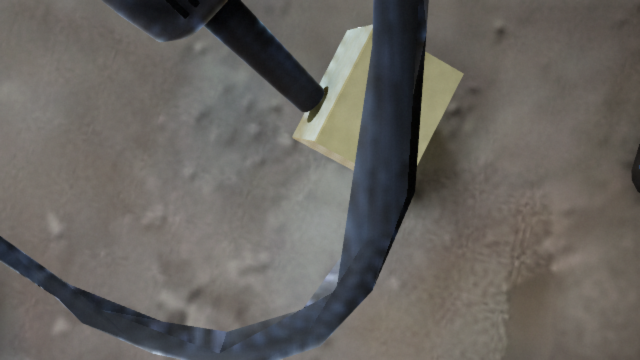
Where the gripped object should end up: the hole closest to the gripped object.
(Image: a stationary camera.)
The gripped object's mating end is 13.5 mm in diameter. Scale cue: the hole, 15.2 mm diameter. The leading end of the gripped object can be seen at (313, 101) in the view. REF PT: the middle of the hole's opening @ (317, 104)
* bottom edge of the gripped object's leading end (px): (302, 113)
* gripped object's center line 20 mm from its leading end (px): (276, 65)
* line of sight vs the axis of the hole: 78°
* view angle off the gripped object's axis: 67°
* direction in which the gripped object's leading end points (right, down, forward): [0.66, 0.61, 0.44]
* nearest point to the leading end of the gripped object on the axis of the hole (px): (313, 102)
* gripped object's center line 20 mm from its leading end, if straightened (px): (266, 75)
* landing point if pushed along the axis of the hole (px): (317, 103)

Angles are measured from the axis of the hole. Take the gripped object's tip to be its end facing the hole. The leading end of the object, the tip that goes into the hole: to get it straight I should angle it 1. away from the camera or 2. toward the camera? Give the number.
2

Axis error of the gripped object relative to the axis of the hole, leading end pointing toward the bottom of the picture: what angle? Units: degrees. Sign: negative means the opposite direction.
14

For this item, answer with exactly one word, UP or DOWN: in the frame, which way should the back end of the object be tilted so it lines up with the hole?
DOWN
